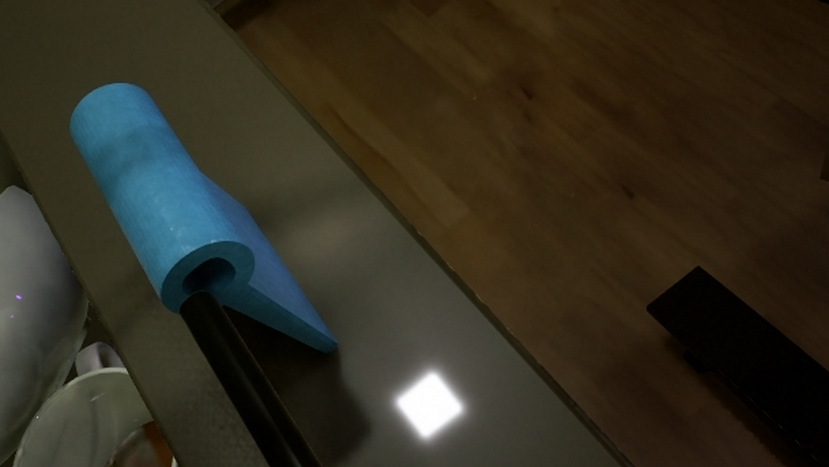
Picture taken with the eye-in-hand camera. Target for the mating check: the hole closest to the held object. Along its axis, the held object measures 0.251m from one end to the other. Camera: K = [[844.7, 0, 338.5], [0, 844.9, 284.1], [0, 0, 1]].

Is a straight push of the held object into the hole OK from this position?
Not yet. Tilt the held object's rear end 3 degrees away from the viewer, pivoting on its leading end. Shift the held object 5 mm to the right and 7 mm away from the viewer. Then push it straight in.
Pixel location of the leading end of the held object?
(195, 302)
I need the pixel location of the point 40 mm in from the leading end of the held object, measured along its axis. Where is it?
(283, 446)
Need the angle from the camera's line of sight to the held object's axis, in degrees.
50 degrees
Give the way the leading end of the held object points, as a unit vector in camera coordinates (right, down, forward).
[-0.50, -0.64, 0.59]
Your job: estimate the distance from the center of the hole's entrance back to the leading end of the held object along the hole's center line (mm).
9 mm
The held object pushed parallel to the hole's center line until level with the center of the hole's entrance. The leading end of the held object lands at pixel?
(179, 274)
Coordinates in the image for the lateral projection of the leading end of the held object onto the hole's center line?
(225, 306)
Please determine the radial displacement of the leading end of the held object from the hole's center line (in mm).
8 mm
